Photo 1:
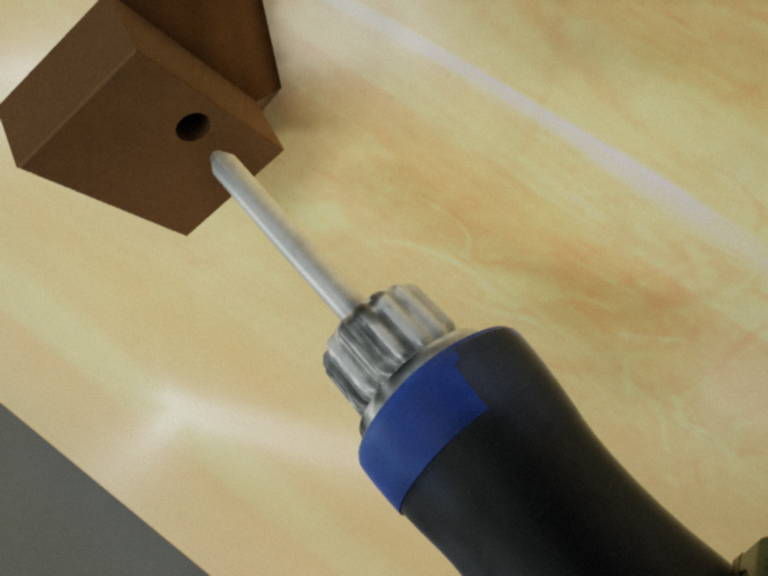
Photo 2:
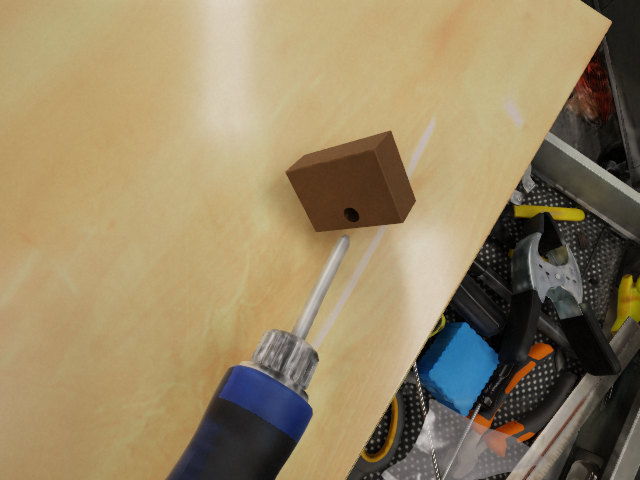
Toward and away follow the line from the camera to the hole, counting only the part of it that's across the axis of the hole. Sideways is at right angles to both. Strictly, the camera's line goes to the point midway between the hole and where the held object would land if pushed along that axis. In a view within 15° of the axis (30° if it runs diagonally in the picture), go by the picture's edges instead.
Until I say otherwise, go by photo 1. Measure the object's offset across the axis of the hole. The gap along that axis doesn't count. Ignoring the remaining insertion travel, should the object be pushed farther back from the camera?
Yes.
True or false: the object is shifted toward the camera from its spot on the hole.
True
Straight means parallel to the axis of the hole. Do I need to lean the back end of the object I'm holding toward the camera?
No.
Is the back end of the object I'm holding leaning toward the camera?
Yes.
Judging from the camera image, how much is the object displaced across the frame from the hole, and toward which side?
1.7 mm toward the right
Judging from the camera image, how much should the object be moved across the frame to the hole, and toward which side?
1.7 mm toward the left
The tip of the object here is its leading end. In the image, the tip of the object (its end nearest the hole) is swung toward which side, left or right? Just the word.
left
